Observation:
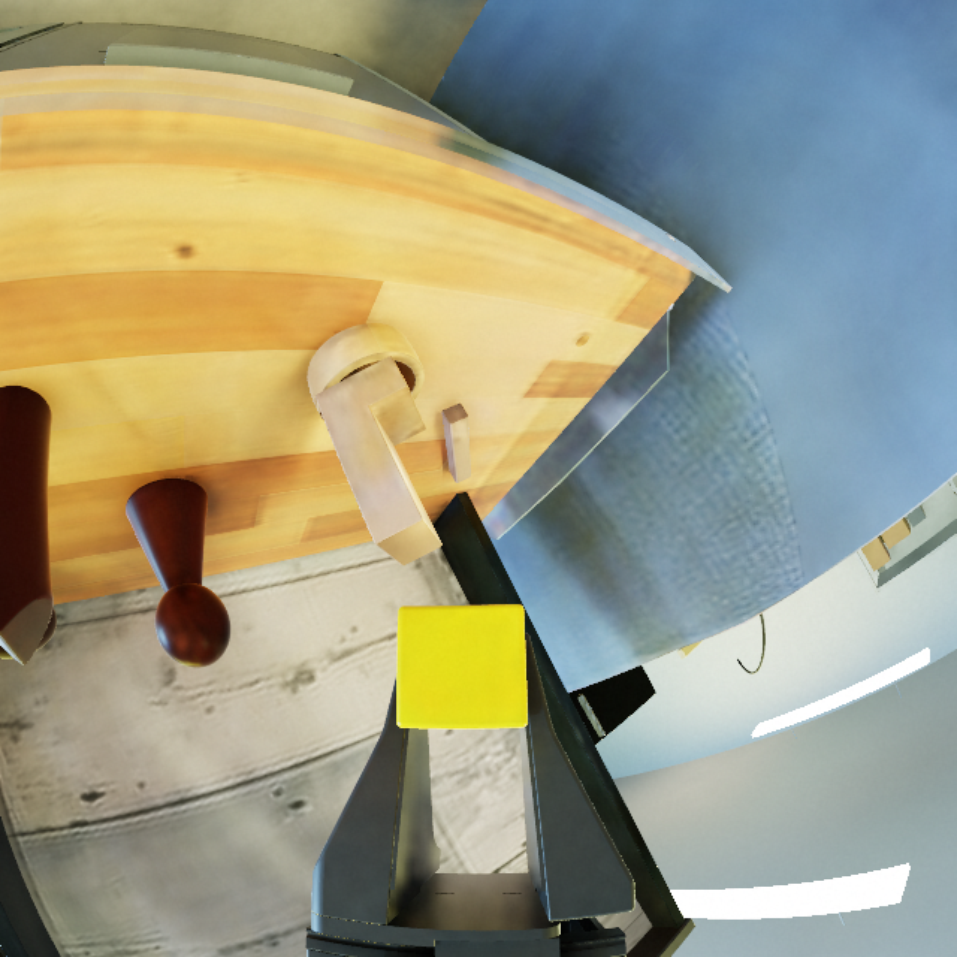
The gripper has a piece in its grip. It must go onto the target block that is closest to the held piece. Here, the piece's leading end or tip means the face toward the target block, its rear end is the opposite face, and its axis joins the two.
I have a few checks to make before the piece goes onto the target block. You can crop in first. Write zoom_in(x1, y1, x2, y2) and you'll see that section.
zoom_in(320, 460, 630, 770)
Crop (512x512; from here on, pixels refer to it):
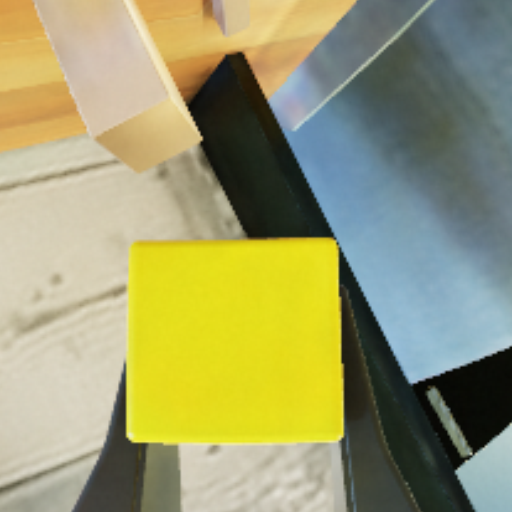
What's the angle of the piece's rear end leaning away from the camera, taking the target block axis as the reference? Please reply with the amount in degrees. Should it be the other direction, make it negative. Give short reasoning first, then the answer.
If it were straight, the piece would be seen about 82° from end-on
It's seen about 82° from end-on
Its rear end leans 82 - 82 = 0°
Answer: 0
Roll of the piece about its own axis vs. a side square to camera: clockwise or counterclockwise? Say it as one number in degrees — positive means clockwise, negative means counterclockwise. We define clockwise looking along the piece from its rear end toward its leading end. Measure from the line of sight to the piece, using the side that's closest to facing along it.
-4
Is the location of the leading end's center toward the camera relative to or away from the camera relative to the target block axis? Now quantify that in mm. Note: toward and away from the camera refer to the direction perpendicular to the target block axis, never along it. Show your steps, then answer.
Leading end at [245, 268], target block at [154, 140]
Gap along the axis ≈ 28.4 mm
Pushed straight on, it lands at [175, 130]
Its miss has a component of 0.7 px away from the camera
Scale that way ≈ 1.78 px/mm
Offset = 0.7 / 1.78 = 0.4 mm
Answer: Away, 0.4 mm
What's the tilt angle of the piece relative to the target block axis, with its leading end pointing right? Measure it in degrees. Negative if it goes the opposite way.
26
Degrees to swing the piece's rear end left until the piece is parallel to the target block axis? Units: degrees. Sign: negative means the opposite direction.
-26
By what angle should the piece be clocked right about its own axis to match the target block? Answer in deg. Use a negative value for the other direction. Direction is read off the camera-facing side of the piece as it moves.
-5
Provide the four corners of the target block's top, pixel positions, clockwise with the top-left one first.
[91, 140], [172, 97], [206, 140], [139, 175]
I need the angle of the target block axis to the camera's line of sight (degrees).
71°
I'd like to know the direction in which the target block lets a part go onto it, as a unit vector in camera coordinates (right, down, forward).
[-0.45, -0.80, 0.38]
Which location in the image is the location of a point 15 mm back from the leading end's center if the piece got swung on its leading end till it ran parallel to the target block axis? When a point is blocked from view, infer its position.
[285, 344]
